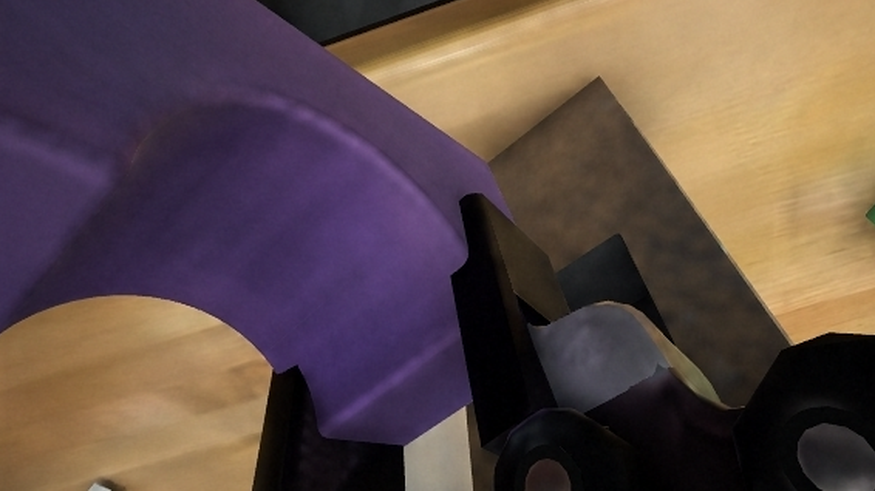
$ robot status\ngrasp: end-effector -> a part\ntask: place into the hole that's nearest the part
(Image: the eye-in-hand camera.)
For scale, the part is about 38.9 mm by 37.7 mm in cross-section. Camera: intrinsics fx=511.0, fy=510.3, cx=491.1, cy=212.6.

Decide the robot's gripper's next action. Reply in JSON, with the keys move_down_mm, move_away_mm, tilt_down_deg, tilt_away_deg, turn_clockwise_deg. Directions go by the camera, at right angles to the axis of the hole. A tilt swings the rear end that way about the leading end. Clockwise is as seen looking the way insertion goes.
{"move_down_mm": -7.6, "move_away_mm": 0.1, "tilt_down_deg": -9, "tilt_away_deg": 12, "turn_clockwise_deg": 2}
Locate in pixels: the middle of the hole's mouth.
(572, 342)
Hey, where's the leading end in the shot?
(444, 299)
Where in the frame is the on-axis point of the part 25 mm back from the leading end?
(327, 257)
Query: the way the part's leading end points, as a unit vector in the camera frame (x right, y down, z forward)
[0.61, 0.36, 0.71]
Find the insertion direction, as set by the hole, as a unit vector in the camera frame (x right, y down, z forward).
[0.64, 0.55, 0.54]
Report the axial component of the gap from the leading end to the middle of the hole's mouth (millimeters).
34 mm
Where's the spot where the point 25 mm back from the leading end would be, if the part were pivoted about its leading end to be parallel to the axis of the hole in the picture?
(331, 222)
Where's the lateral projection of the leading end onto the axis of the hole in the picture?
(469, 264)
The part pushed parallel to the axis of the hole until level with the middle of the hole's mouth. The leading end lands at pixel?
(553, 372)
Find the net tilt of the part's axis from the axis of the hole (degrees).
15°
